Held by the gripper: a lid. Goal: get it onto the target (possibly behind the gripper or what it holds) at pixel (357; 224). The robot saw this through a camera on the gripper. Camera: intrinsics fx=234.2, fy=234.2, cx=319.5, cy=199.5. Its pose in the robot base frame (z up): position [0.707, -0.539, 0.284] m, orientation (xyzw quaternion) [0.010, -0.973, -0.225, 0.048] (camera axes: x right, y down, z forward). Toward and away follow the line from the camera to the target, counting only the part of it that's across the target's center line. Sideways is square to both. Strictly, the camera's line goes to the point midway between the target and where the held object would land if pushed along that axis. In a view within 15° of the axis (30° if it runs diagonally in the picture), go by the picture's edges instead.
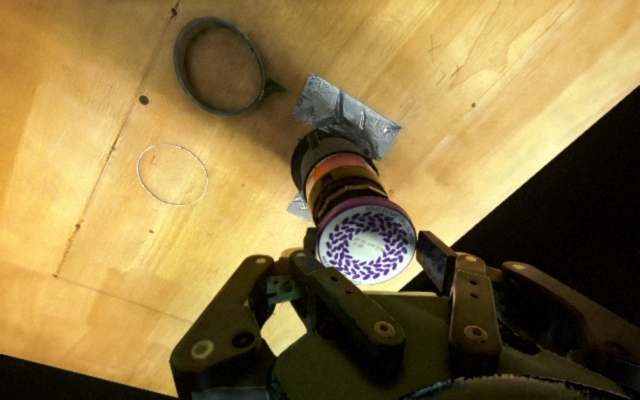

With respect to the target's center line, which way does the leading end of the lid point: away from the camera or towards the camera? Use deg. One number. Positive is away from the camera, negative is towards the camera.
4
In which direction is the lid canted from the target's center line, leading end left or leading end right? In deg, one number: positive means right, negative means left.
5
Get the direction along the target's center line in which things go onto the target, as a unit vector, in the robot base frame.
[0.00, 0.00, -1.00]
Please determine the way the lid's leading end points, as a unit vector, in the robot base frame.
[-0.10, 0.03, -0.99]
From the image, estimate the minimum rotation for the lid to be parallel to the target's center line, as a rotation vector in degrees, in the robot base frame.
[-2, -6, 0]
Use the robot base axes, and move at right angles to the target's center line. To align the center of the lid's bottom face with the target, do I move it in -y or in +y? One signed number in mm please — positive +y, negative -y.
-0.5
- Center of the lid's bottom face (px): (364, 240)
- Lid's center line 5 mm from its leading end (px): (365, 244)
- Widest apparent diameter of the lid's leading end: 98 px
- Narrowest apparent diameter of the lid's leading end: 81 px
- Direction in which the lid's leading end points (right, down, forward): [0.01, -0.41, 0.91]
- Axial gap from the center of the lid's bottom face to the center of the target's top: 20.0 mm
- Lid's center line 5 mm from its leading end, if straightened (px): (366, 244)
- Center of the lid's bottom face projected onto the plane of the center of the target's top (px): (357, 224)
